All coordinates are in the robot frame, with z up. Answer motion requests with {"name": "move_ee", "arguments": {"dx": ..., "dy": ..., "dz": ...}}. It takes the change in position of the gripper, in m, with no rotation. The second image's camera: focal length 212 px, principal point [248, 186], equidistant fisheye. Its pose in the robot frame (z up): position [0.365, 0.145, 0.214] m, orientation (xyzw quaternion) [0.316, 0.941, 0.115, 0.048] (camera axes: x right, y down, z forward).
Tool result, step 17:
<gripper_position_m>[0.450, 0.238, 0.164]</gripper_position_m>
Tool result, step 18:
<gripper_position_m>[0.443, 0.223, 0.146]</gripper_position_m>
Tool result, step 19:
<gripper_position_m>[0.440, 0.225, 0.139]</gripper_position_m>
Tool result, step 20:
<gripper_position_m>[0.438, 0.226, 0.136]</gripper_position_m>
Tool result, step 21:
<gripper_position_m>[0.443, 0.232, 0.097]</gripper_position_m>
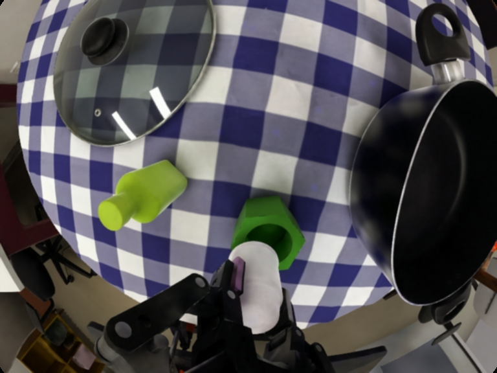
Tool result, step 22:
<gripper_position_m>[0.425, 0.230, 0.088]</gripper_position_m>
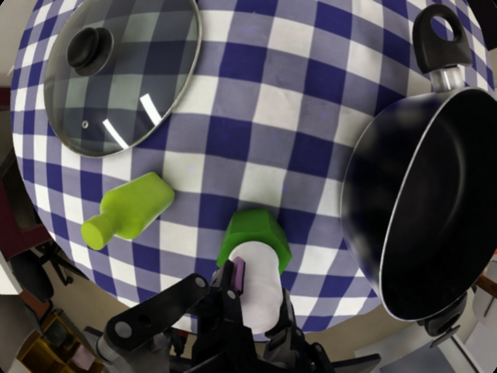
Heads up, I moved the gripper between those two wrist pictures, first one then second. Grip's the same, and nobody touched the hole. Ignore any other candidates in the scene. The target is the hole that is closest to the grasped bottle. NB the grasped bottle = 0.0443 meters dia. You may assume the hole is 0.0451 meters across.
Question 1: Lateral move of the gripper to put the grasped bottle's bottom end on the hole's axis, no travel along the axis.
{"name": "move_ee", "arguments": {"dx": 0.001, "dy": 0.002, "dz": 0.000}}
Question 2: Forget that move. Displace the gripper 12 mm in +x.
{"name": "move_ee", "arguments": {"dx": 0.012, "dy": 0.000, "dz": 0.000}}
